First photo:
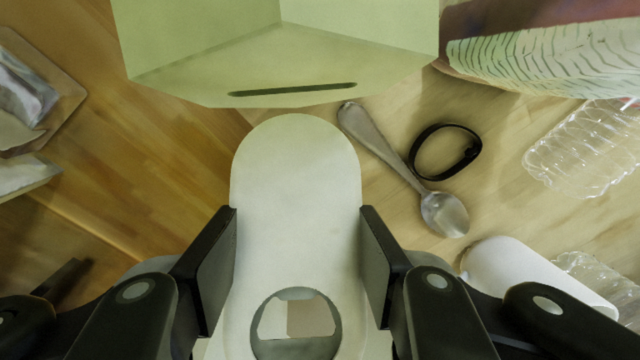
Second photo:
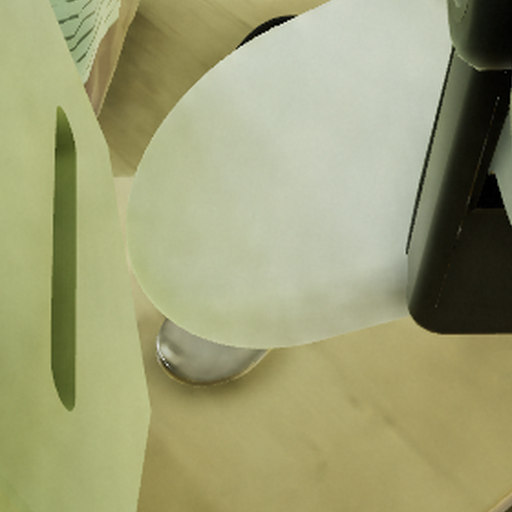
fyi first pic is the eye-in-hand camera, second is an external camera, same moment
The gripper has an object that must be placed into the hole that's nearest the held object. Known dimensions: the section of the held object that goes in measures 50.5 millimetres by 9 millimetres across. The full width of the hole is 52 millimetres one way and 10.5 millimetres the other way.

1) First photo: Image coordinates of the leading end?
[297, 114]
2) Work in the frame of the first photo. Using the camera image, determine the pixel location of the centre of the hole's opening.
[293, 89]
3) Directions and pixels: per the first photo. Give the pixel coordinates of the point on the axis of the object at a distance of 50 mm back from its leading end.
[297, 240]
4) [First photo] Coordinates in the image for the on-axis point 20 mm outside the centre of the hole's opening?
[298, 140]
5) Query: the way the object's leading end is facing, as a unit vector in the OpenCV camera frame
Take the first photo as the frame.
[-0.02, -0.98, 0.18]
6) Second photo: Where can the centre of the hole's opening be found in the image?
[65, 242]
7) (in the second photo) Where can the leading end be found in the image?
[132, 228]
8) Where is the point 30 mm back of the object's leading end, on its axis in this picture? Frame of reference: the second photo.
[332, 149]
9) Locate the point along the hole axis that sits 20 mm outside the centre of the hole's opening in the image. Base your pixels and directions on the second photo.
[204, 214]
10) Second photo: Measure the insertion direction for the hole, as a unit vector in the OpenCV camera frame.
[-0.95, 0.19, 0.23]
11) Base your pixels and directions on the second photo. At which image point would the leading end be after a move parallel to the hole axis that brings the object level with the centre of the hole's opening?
[66, 242]
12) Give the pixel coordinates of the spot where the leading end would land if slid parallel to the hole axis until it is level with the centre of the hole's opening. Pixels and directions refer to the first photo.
[294, 90]
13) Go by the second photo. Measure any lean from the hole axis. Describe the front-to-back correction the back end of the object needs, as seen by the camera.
Leaning away from the camera
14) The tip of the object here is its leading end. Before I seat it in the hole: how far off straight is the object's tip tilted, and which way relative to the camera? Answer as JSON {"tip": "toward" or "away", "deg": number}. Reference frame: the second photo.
{"tip": "away", "deg": 19.1}
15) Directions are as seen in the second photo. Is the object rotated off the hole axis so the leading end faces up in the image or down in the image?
Down
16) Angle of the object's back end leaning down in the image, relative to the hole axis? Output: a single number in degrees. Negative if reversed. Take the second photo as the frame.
-9.0
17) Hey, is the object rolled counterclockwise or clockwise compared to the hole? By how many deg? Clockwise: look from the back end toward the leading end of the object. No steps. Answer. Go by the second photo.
Clockwise, 1.3°
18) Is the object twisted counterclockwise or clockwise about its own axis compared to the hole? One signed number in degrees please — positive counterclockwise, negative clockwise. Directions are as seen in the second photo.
-1.3
